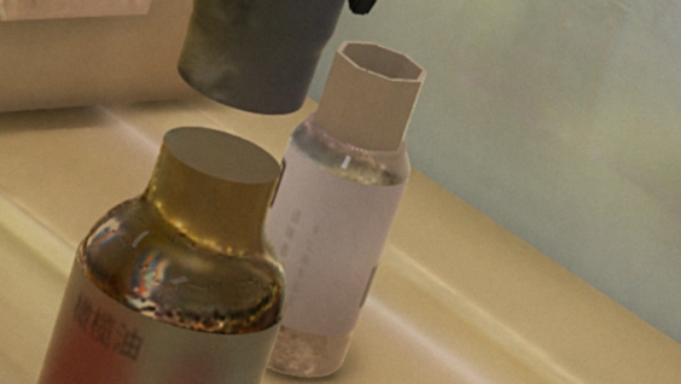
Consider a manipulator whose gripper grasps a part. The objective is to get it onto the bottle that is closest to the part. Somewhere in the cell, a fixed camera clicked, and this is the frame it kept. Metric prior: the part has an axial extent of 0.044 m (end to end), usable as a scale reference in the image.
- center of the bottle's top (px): x=222, y=154
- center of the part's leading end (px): x=240, y=84
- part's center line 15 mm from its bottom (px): x=261, y=17
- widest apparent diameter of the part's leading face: 133 px
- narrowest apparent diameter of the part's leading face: 50 px
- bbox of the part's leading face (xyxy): [176, 54, 303, 116]
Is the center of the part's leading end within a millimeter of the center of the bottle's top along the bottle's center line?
no
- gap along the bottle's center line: 14 mm
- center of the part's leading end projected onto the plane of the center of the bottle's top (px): x=219, y=148
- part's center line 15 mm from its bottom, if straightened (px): x=261, y=16
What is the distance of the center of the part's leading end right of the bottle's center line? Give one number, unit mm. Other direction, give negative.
-1
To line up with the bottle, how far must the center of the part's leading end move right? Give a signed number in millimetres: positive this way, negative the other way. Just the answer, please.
1
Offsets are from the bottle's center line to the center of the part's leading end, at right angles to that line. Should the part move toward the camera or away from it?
toward
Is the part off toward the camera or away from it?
away
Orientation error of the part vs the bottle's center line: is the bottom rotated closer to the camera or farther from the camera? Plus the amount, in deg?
farther, 1.8°
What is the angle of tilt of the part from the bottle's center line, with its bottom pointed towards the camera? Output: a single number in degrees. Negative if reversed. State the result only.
-1.8
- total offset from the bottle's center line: 3 mm
